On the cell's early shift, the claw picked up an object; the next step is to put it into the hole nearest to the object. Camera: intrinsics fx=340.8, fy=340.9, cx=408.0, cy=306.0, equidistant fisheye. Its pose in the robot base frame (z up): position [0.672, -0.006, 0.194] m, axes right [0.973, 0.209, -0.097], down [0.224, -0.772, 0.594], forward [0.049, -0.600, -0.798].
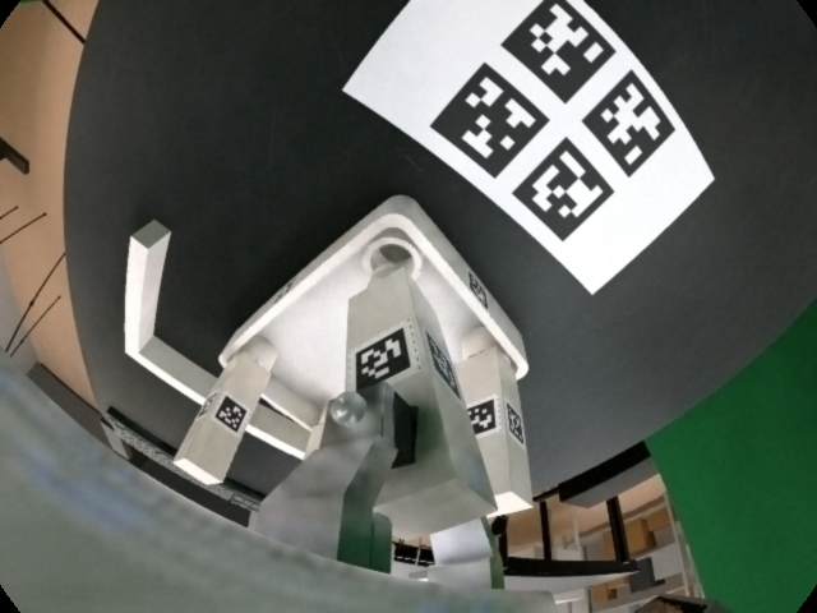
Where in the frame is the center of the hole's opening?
(392, 264)

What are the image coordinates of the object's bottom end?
(389, 279)

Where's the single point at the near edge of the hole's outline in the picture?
(397, 245)

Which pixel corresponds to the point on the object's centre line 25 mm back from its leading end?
(392, 305)

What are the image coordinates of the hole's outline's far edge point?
(387, 281)

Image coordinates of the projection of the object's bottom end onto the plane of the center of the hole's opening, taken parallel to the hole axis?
(391, 269)

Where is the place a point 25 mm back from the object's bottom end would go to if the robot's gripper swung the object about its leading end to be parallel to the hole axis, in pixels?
(381, 307)

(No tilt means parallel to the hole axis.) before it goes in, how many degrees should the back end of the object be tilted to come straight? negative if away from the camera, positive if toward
-7°

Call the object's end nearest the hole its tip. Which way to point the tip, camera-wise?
Toward the camera.

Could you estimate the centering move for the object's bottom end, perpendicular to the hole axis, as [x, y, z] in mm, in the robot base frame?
[-0.3, 3.5, 0.0]

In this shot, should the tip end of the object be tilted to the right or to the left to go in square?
It should be tilted to the right.

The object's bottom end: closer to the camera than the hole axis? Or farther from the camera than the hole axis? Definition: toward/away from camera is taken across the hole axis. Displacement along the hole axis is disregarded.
farther

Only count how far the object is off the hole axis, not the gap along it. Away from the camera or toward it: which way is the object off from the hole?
away

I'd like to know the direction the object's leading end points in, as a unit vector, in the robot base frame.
[-0.20, -0.11, -0.97]

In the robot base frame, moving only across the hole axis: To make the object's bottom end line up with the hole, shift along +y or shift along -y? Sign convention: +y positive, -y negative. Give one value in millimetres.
3.5

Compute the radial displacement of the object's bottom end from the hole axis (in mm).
3.5
